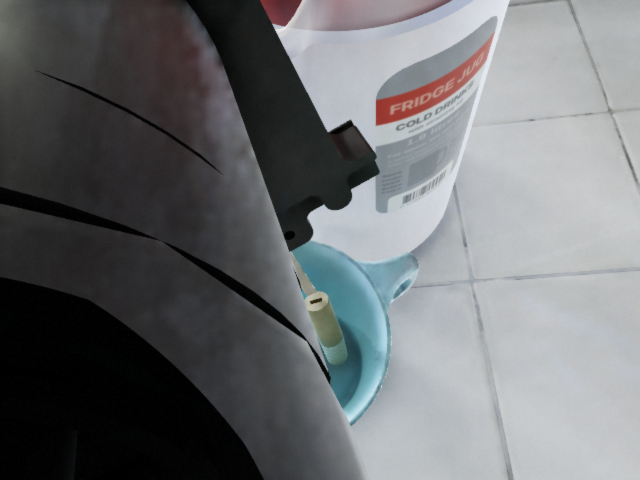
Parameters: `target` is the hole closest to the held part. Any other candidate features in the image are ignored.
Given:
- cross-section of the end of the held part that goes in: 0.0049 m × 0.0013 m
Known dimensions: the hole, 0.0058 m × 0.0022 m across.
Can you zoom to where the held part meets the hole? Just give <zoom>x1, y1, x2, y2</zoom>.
<zoom>270, 240, 370, 340</zoom>
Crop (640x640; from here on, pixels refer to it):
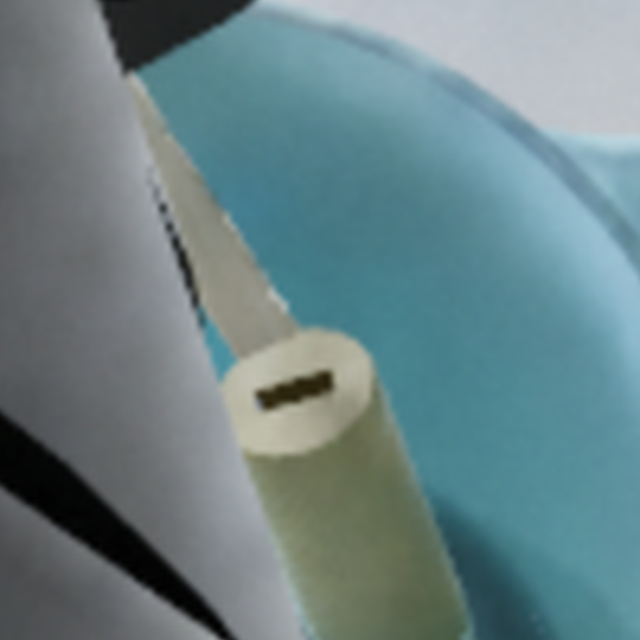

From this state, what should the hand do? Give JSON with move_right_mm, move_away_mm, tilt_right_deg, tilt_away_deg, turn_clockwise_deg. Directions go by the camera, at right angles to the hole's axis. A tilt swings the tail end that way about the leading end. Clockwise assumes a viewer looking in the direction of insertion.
{"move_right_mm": 0.4, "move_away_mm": -1.9, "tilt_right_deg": 9, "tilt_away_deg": -11, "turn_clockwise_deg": -4}

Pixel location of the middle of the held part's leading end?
[268, 342]

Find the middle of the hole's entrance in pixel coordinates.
[294, 391]

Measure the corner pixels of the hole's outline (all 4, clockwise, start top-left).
[253, 391], [331, 368], [335, 390], [257, 414]

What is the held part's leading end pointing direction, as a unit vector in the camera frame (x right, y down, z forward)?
[0.46, 0.76, 0.46]

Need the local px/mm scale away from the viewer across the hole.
10.1

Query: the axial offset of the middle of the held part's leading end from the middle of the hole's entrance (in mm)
4 mm

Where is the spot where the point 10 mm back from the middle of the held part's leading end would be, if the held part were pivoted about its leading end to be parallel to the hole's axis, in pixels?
[227, 245]

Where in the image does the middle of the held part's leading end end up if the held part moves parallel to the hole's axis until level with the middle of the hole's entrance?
[281, 375]
